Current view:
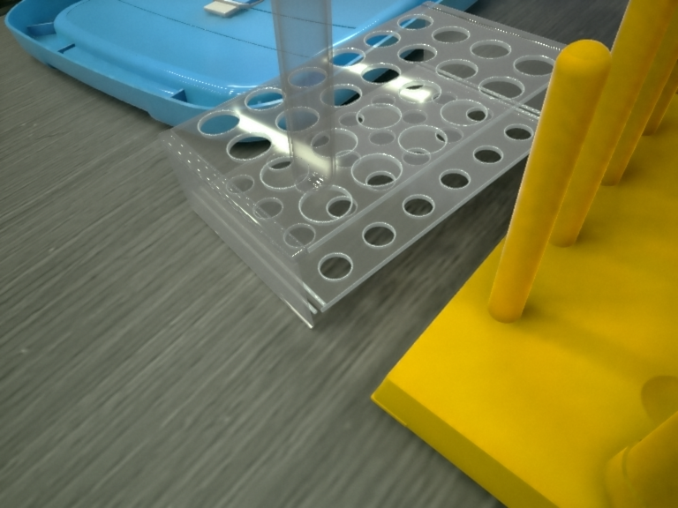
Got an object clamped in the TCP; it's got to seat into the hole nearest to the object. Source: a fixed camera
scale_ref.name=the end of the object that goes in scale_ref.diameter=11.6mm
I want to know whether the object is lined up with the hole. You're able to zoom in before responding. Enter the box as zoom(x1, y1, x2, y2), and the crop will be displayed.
zoom(240, 30, 490, 280)
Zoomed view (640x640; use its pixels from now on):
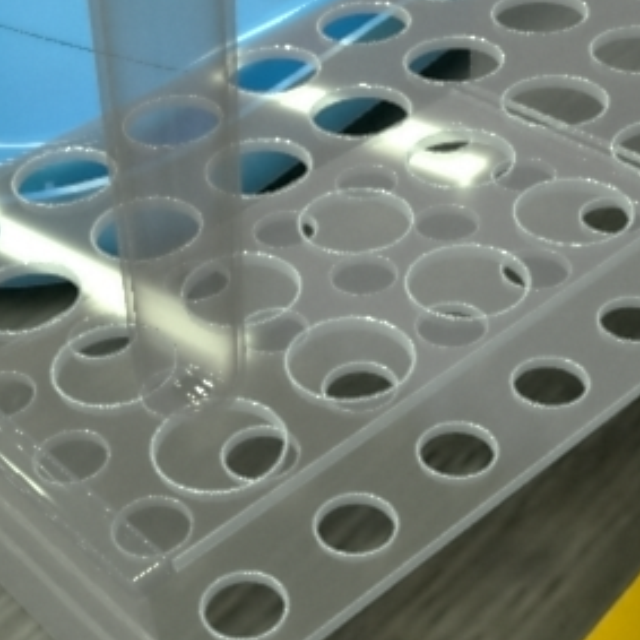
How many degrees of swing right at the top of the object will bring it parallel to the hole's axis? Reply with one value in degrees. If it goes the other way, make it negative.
-4
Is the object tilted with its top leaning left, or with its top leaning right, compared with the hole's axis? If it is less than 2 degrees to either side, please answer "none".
Right
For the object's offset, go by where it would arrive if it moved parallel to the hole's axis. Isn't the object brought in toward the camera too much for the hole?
No
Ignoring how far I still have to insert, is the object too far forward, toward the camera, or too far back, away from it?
It's too far back.
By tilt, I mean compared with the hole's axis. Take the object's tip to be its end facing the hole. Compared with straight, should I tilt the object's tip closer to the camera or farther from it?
Farther from the camera.
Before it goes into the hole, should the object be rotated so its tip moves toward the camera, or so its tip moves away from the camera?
It should be rotated so its tip moves away from the camera.
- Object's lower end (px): [192, 411]
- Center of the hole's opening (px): [218, 442]
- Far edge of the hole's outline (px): [211, 399]
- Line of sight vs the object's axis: 51 degrees
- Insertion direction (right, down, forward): [0.09, 0.64, 0.76]
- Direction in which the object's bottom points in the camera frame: [0.02, 0.69, 0.73]
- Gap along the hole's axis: 1 mm
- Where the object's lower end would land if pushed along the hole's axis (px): [194, 418]
